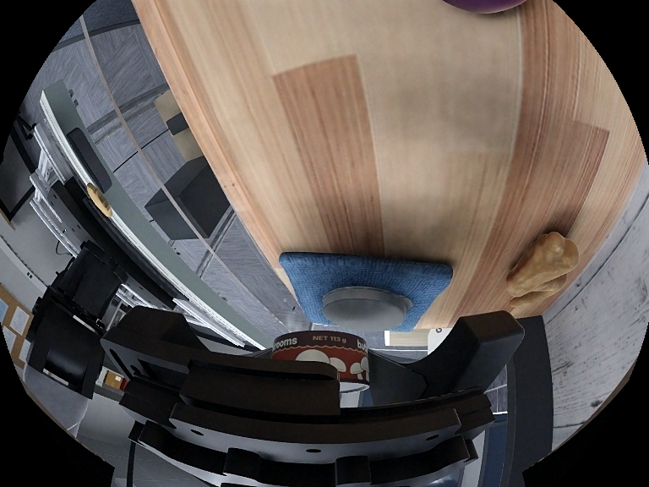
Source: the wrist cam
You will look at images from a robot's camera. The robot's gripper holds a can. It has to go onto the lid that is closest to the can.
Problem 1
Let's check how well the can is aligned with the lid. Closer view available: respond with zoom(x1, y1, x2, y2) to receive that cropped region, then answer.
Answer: zoom(180, 187, 480, 487)
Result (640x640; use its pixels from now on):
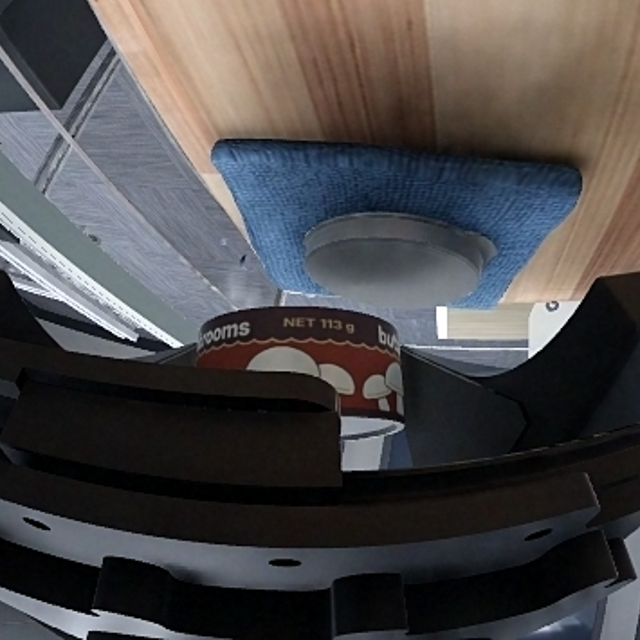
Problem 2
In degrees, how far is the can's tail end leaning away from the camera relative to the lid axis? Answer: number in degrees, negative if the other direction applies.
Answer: -4
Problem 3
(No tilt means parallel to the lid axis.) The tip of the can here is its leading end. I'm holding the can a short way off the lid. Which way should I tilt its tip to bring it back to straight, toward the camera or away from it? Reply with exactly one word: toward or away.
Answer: toward
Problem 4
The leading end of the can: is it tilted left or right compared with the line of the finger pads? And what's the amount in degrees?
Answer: 0 deg
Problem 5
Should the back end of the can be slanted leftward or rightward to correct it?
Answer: It should be slanted leftward.
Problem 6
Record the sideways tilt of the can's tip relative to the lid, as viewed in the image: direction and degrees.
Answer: Left, 11°
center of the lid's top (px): (391, 280)
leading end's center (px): (298, 342)
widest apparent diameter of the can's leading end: 199 px
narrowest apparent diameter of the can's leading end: 62 px
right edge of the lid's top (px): (477, 289)
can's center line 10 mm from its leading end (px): (298, 371)
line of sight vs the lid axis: 67 deg
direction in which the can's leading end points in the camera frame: [0.00, -0.72, 0.70]
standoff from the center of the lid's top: 27.8 mm
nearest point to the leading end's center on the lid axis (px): (381, 355)
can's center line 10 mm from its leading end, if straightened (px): (292, 371)
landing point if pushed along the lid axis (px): (314, 268)
